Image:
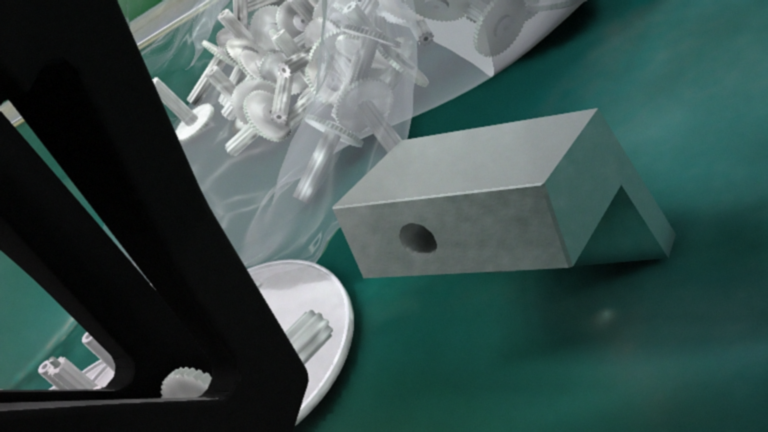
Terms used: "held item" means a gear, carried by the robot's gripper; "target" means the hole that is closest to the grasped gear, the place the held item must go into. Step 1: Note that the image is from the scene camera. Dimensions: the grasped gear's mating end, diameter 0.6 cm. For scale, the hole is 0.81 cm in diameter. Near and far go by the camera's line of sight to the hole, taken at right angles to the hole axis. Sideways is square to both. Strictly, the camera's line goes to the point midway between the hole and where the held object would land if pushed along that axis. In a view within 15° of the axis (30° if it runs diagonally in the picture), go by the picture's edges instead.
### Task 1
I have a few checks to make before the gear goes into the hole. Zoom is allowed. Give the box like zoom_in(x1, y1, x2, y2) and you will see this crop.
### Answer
zoom_in(240, 140, 480, 380)
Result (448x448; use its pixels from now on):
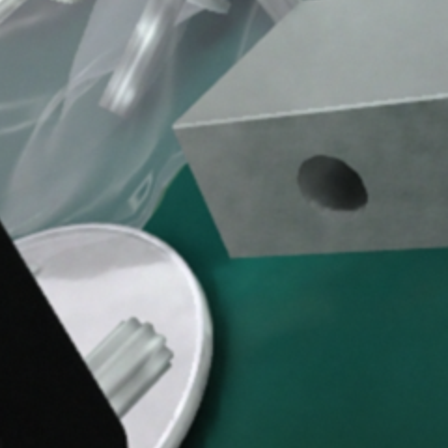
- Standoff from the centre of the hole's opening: 31.8 mm
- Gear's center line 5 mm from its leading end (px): [112, 378]
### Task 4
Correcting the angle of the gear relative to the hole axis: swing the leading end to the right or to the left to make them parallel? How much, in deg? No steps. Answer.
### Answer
Left, 2.6 degrees
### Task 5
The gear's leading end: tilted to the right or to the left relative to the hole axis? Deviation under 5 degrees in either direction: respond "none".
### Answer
none
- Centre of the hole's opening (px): [332, 188]
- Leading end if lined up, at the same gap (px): [172, 376]
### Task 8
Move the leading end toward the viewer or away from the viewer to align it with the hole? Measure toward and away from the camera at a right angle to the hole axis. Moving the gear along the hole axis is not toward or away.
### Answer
Away
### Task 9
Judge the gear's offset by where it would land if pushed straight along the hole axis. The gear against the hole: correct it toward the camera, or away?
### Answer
away
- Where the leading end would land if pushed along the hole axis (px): [310, 159]
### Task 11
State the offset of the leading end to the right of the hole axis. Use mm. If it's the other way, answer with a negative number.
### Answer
-3.7
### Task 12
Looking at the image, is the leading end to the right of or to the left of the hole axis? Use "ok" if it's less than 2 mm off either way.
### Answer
Left
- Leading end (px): [146, 344]
